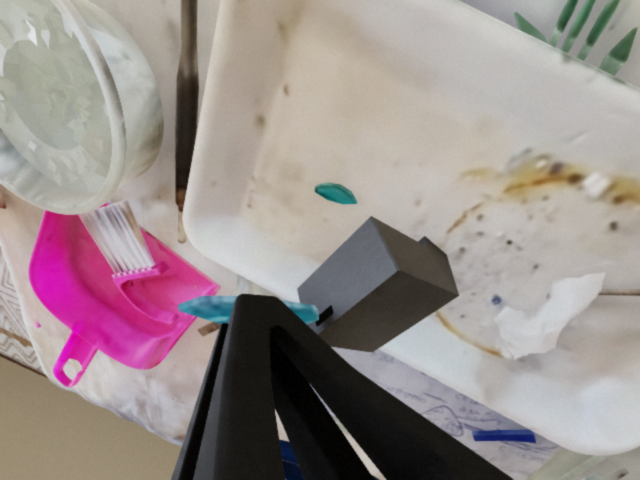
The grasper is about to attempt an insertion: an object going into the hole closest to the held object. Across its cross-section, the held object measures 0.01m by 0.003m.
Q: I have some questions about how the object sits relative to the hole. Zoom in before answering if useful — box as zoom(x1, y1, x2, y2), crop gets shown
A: zoom(280, 270, 380, 370)
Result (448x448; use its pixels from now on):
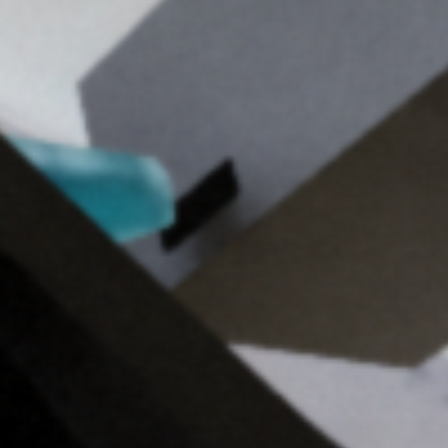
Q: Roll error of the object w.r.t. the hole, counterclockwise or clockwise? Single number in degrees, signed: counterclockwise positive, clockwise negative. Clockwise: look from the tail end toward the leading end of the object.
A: +21
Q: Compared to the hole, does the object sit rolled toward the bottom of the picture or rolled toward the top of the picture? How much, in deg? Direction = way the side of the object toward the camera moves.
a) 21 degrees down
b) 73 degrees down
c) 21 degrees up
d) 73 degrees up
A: c
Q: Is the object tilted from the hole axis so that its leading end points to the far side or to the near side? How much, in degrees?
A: 1 degree to the far side
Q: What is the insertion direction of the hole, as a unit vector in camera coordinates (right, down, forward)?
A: [0.76, 0.32, 0.56]
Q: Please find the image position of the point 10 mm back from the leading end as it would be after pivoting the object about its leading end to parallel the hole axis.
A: (79, 185)
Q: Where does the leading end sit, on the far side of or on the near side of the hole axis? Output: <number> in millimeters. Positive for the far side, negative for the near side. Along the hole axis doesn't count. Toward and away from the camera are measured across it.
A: -0.2
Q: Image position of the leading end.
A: (171, 205)
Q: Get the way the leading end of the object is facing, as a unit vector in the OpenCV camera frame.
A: [0.77, 0.22, 0.60]
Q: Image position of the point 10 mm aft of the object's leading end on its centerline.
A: (78, 198)
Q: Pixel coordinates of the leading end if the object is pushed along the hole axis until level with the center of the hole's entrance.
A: (197, 211)
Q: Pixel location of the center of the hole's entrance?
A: (197, 206)
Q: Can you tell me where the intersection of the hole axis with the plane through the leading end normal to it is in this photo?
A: (171, 201)
